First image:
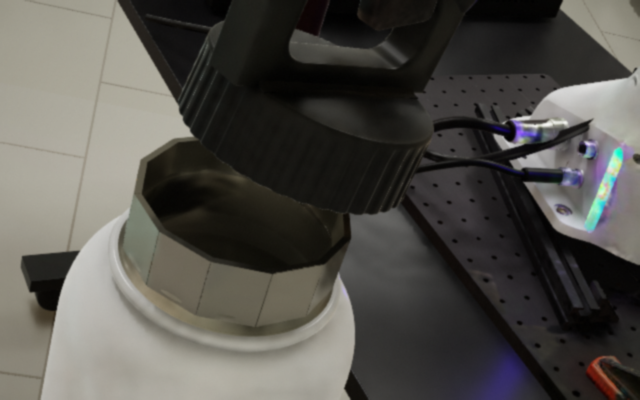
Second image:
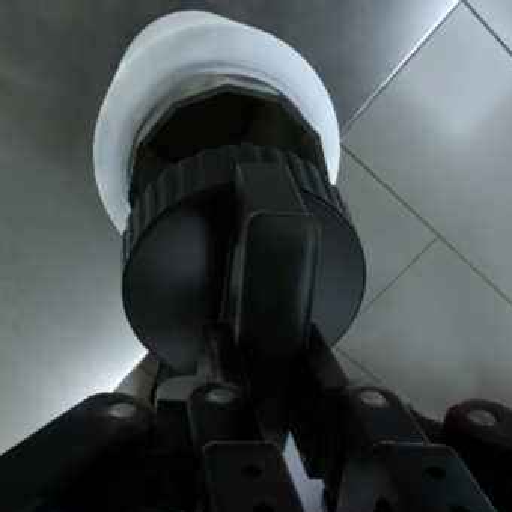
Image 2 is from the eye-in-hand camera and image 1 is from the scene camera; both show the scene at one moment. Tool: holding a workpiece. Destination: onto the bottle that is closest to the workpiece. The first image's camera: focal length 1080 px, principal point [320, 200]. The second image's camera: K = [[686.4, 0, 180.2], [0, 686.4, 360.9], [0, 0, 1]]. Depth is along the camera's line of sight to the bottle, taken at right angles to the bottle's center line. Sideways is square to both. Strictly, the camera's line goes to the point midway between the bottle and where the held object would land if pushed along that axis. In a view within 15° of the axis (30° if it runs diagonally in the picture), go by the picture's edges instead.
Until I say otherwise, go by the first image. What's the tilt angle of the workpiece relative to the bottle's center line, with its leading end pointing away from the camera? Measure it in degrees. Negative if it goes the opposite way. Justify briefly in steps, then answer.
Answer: If it were straight, the workpiece would be seen about 58° from end-on
It's seen about 68° from end-on
Its tail end leans 68 - 58 = 10° away from the camera, so its leading end points towards the camera
Final answer: -10
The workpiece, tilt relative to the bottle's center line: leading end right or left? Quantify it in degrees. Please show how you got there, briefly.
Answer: Leading end at [293, 145]
30 mm back along its center line: [336, 52]
If it were straight, that would be at [321, 54]
The difference has a component of 14.3 px right
At about 3.73 px/mm, that's 14.3 / 3.73 = 3.8 mm
Its tail end leans asin(3.8 / 30) = 7° that way, so its leading end points left
Final answer: Left, 7 degrees
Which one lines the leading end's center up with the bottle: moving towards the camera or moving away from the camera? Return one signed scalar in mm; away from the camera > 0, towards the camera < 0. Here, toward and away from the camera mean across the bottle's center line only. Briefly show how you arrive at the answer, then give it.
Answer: The first image: leading end at [293, 145], bottle at [246, 198]
The second image: leading end at [236, 254], bottle at [229, 193]
Let g be the gap along the axis, d the offset away from the first image's camera, and s the offset to the right in the first image
s ≈ 8.4 mm
In the first image it looks 17.9 mm out along the axis: 0.82 g + 0.58 d - 0.01 s = 17.9
In the second image it looks 17.4 mm out along the axis: 0.27 g + 0.92 d + 0.28 s = 17.4
Solving: g = 13.1 mm, d = 12.5 mm
Final answer: -12.5
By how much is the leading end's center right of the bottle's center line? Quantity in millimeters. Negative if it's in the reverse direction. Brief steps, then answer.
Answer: Leading end at [293, 145], bottle at [246, 198]
Gap along the axis ≈ 13.3 mm
Pushed straight on, it lands at [281, 183]
Its miss has a component of 29.7 px right
Scale that way ≈ 3.53 px/mm
Offset = 29.7 / 3.53 = 8.4 mm
Final answer: 8.4
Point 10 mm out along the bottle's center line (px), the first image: [254, 169]
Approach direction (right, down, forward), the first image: [-0.27, 0.78, 0.56]
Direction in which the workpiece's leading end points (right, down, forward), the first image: [-0.40, 0.82, 0.41]
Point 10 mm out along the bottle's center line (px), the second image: [232, 202]
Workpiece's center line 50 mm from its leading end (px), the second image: [256, 360]
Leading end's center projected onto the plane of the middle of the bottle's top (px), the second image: [231, 240]
